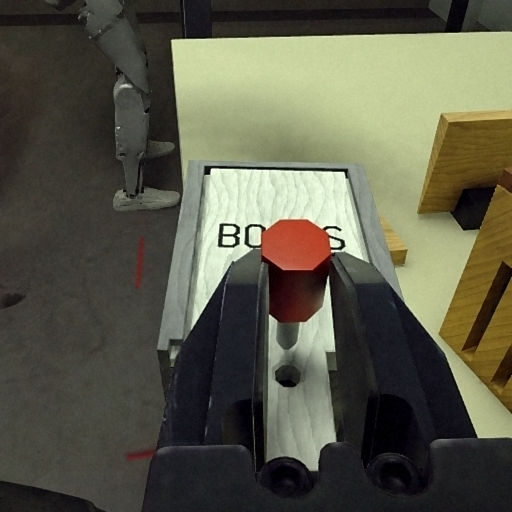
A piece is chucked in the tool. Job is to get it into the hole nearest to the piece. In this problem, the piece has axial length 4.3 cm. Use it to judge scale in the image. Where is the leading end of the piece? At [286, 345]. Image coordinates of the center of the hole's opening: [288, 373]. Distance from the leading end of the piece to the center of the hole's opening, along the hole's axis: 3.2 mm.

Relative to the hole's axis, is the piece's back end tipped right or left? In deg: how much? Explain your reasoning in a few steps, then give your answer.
Bottom at [286, 345]
30 mm back along its center line: [292, 279]
If it were straight, that would be at [294, 266]
The difference has a component of 0.5 px left
At about 4.21 px/mm, that's 0.5 / 4.21 = 0.1 mm
Its back end leans asin(0.1 / 30) = 0° that way
Answer: 0 degrees
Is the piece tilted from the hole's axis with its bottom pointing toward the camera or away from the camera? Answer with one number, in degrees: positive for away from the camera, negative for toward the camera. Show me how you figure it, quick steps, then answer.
If it were straight, the piece would be seen about 39° from end-on
It's seen about 31° from end-on
Its back end leans 39 - 31 = 8° toward the camera, so its bottom points away from the camera
Answer: 8
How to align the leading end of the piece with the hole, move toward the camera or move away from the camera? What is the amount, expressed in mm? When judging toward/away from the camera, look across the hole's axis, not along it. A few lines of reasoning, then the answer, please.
Bottom at [286, 345], hole at [288, 373]
Gap along the axis ≈ 3.2 mm
Pushed straight in, it lands at [285, 352]
Its miss has a component of 20.4 px away from the camera
Scale that way ≈ 2.92 px/mm
Offset = 20.4 / 2.92 = 7.0 mm
Answer: toward, 7.0 mm
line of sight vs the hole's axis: 36 degrees
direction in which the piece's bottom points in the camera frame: [-0.01, 0.65, 0.76]
